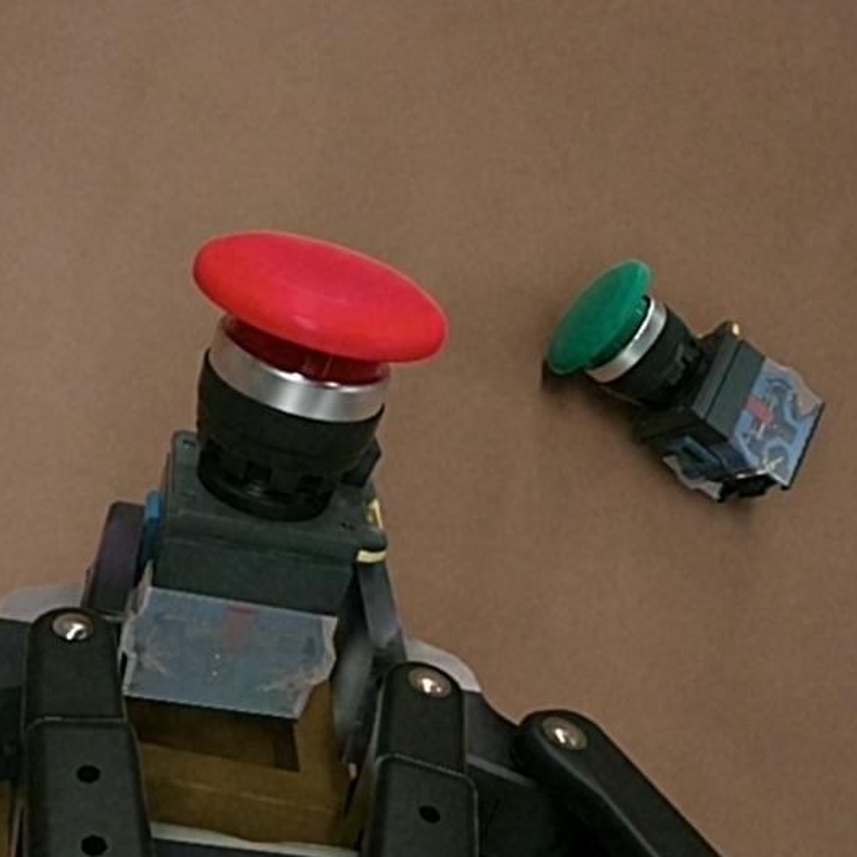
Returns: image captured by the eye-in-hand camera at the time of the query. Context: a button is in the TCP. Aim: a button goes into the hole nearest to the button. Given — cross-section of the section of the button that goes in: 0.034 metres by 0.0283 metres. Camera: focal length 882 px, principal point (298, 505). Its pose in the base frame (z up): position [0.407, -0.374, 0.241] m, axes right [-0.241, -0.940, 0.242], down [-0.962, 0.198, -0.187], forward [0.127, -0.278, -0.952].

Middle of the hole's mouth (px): (196, 699)
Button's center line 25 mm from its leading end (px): (240, 559)
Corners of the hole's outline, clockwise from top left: (105, 634), (284, 673), (300, 773), (86, 731)
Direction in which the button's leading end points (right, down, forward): [-0.28, 0.83, 0.49]
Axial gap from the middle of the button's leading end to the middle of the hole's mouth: 6.6 mm
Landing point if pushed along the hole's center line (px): (198, 692)
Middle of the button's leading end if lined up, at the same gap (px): (205, 670)
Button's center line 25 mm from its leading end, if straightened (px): (244, 548)
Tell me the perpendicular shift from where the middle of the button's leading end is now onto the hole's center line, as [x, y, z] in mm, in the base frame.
[-1.1, 1.0, 2.1]
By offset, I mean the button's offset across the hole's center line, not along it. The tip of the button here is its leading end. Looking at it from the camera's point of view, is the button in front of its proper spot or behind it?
behind
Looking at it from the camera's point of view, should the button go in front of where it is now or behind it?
front
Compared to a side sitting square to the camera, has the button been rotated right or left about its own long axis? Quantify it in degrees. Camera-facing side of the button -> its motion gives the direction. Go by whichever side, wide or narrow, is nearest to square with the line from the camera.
12.3° right
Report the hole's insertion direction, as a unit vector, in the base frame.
[-0.75, 0.37, -0.55]
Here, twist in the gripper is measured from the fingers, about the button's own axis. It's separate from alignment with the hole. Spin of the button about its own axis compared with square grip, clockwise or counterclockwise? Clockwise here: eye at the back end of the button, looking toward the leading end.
Counterclockwise
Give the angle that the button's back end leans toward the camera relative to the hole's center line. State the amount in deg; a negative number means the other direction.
10.1
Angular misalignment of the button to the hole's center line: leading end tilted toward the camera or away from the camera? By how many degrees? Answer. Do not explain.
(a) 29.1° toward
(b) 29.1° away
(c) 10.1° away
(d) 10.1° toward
c
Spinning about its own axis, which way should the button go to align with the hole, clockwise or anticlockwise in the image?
It should go clockwise.
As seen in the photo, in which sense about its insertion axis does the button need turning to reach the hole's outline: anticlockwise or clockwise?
clockwise
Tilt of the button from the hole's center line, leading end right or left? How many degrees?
0.4° right
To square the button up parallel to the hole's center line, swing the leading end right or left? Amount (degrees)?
0.4° left
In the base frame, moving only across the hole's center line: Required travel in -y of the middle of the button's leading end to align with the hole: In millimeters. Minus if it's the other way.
-1.0
